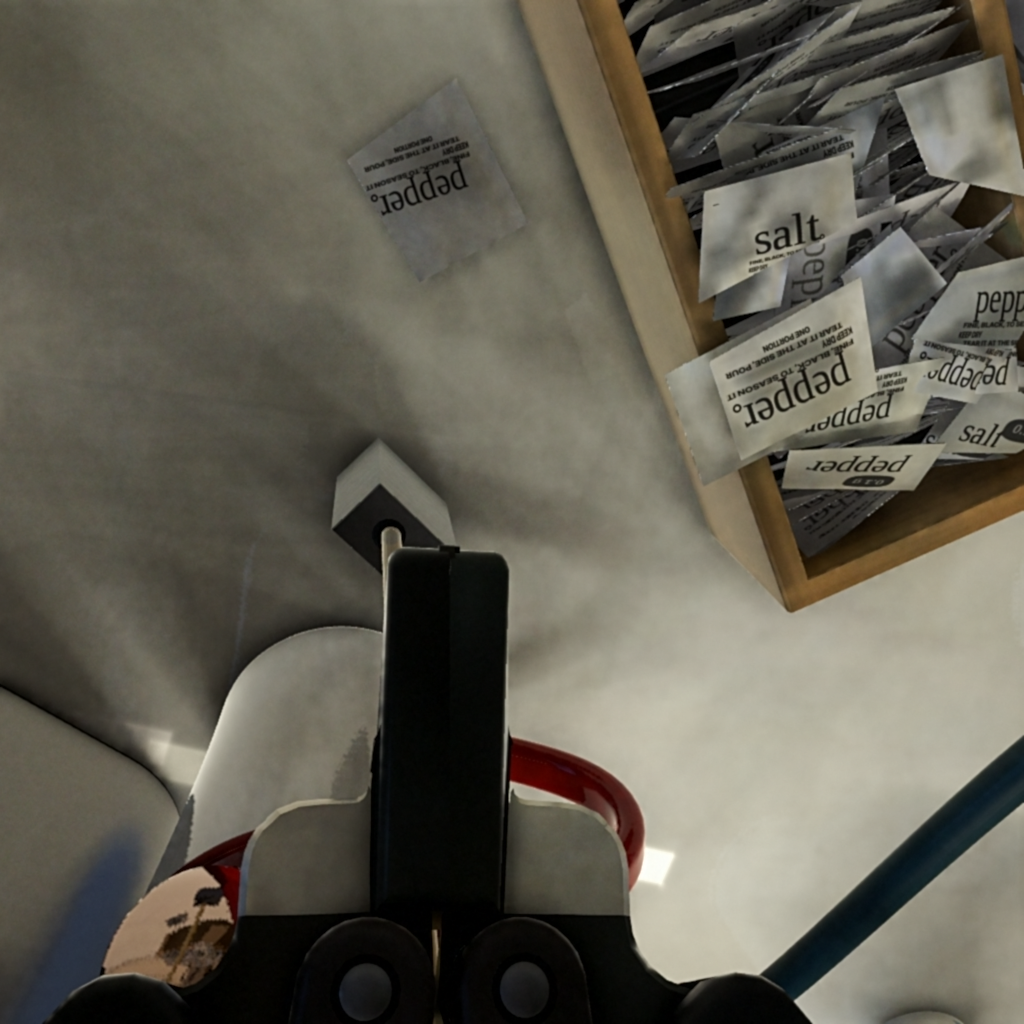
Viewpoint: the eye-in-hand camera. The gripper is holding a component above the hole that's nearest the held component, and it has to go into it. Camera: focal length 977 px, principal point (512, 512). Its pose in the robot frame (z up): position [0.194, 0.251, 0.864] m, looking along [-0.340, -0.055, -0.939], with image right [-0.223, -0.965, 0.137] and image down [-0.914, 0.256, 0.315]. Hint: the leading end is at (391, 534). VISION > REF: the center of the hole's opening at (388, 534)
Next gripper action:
Move the component 0.19 cm to the far side. Then slide it straight in.
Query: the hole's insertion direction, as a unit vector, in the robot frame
[0.00, 0.00, -1.00]
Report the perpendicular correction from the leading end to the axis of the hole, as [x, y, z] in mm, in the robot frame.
[-1.7, 0.9, 0.0]
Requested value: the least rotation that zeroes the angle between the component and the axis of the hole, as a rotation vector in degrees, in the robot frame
[0, 1, 0]
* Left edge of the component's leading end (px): (381, 535)
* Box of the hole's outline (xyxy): [371, 519, 405, 550]
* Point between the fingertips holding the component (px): (449, 583)
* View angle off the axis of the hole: 20°
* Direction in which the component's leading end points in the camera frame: [-0.14, -0.33, 0.94]
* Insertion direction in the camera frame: [-0.14, -0.32, 0.94]
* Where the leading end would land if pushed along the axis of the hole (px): (390, 527)
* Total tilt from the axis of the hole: 1°
